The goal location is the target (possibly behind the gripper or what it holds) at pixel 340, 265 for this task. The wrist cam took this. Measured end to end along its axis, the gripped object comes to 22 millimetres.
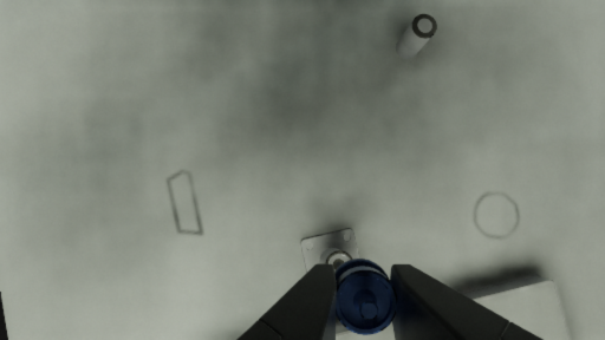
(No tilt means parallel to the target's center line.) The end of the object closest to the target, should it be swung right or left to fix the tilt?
It should be swung left.
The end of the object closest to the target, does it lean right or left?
It leans right.
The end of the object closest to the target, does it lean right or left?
It leans right.
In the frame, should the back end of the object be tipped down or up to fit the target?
up
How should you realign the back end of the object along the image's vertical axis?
Tilt it up
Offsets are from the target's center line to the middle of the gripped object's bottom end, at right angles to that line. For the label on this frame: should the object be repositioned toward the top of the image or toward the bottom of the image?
Top
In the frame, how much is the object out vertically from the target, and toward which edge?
3 mm, toward the bottom edge
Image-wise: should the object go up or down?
Up
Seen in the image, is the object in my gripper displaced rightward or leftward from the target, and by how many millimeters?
Rightward, 1 mm
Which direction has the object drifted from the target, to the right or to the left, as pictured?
It has drifted to the right.
